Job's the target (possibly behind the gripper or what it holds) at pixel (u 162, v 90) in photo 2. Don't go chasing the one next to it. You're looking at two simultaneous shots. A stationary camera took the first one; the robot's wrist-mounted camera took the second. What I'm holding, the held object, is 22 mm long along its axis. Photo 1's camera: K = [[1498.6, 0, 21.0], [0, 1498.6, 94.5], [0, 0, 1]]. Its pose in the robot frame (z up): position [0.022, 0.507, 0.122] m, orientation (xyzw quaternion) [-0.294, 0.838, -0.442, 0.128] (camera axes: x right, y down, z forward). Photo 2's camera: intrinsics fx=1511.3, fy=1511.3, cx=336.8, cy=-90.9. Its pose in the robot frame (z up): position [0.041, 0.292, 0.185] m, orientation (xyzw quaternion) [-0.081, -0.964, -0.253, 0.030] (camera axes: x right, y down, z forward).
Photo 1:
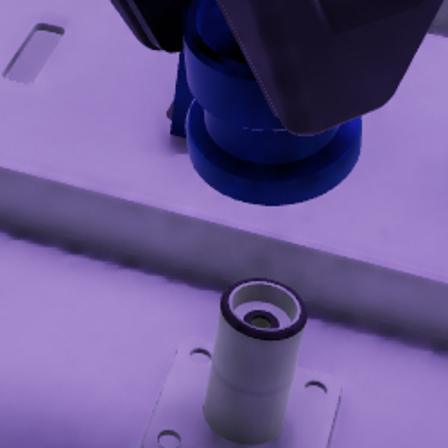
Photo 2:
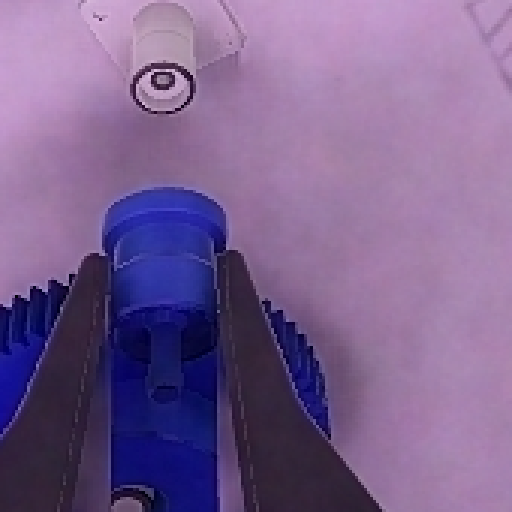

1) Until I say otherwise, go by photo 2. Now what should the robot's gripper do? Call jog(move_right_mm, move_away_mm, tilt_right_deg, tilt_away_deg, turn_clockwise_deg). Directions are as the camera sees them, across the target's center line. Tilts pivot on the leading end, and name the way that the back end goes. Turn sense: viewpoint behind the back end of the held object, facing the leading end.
jog(-0.3, -3.6, 0, -15, 0)
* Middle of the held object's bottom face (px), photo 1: (273, 144)
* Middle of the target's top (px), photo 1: (264, 305)
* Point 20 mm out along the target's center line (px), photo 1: (295, 139)
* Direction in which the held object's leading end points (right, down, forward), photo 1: [0.15, 0.69, 0.70]
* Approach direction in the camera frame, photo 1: [-0.04, 0.82, 0.58]
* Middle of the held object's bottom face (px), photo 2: (165, 221)
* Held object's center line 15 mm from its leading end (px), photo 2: (164, 334)
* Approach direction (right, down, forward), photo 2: [-0.10, -0.48, 0.87]
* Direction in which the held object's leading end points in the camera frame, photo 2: [-0.08, -0.70, 0.71]
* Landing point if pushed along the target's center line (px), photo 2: (165, 113)
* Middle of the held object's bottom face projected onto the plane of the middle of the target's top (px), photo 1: (241, 323)
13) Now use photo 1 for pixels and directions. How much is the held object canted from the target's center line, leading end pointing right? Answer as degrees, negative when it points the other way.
+9
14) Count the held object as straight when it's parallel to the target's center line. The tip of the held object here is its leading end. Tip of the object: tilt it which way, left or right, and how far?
9° to the left
